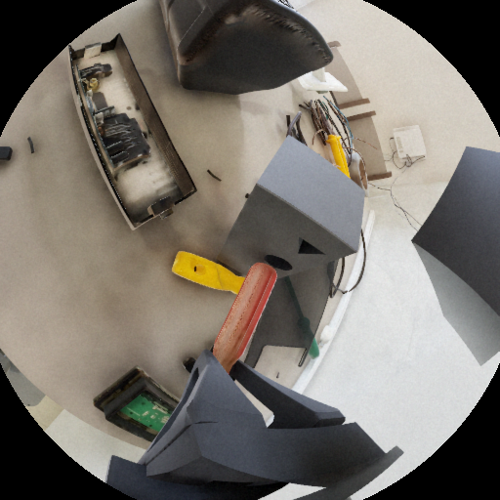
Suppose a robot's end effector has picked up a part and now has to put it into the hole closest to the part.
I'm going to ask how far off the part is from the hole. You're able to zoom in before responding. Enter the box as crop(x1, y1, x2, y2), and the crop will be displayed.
crop(210, 230, 340, 360)
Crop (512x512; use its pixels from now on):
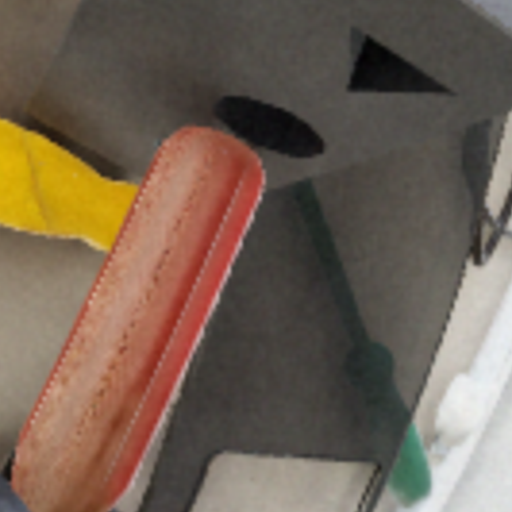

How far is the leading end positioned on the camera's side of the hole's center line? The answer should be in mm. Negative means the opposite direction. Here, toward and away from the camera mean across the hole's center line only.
-2

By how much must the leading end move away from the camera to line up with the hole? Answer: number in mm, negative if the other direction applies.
-2

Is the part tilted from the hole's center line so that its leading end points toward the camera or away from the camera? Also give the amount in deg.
0 degrees

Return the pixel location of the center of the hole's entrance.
[268, 128]

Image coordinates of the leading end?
[224, 138]

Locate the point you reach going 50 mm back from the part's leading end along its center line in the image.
[93, 423]

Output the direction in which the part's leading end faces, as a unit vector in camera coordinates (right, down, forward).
[0.41, -0.83, 0.37]

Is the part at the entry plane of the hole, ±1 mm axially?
No

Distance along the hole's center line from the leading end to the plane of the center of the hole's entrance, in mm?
4 mm

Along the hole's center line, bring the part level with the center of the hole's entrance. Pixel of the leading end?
[233, 119]
